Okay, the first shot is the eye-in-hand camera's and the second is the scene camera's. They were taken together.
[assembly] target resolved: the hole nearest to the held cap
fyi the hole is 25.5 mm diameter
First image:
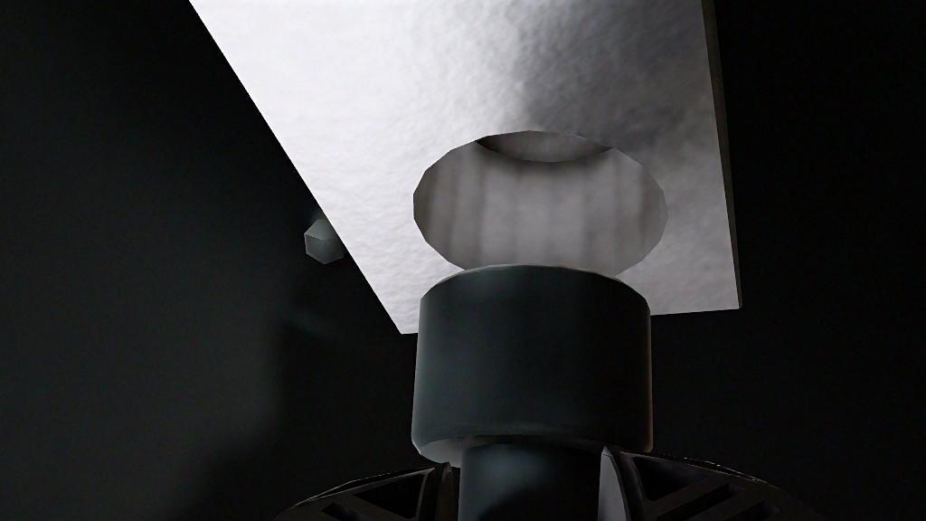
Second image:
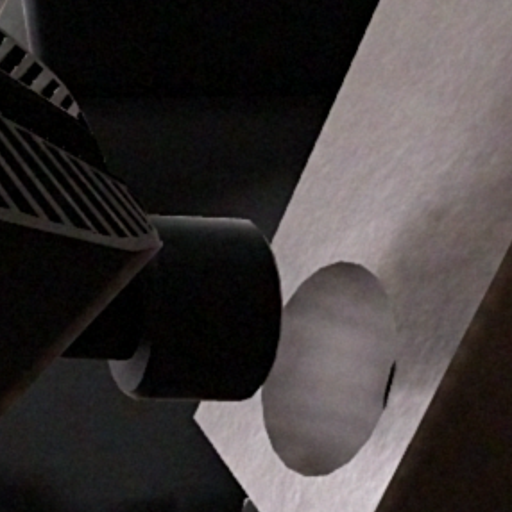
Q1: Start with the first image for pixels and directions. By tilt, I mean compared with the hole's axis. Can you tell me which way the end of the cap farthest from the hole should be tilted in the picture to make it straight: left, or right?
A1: Left
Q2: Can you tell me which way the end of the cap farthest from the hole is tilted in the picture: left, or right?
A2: Right
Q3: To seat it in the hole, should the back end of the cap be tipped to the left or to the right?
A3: left
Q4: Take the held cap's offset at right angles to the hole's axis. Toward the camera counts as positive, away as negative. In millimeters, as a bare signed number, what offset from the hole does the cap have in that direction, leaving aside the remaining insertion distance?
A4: 5
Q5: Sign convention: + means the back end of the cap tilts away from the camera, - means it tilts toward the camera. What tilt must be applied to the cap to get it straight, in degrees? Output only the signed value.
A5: -14
